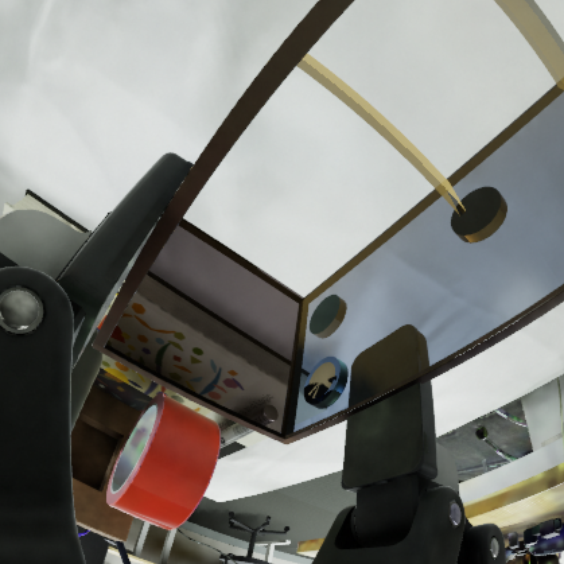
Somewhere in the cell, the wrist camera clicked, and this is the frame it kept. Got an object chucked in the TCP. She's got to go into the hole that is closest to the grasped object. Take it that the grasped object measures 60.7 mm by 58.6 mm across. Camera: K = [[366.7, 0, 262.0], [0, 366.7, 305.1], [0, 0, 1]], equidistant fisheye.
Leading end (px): [221, 321]
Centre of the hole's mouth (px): [82, 447]
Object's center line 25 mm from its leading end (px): [269, 275]
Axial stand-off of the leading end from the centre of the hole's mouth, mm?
Hard to tell from this far: probably 249 to 285 mm. A closer look would settle it.
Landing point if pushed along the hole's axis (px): [76, 464]
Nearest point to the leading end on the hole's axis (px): [232, 283]
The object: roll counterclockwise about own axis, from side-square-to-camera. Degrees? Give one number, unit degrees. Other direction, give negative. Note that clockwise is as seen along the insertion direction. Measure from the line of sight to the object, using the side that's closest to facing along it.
21
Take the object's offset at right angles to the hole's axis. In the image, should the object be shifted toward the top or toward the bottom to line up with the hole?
Toward the top
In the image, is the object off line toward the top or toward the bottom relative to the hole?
Toward the bottom
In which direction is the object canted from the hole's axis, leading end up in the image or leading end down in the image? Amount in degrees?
1 degree up
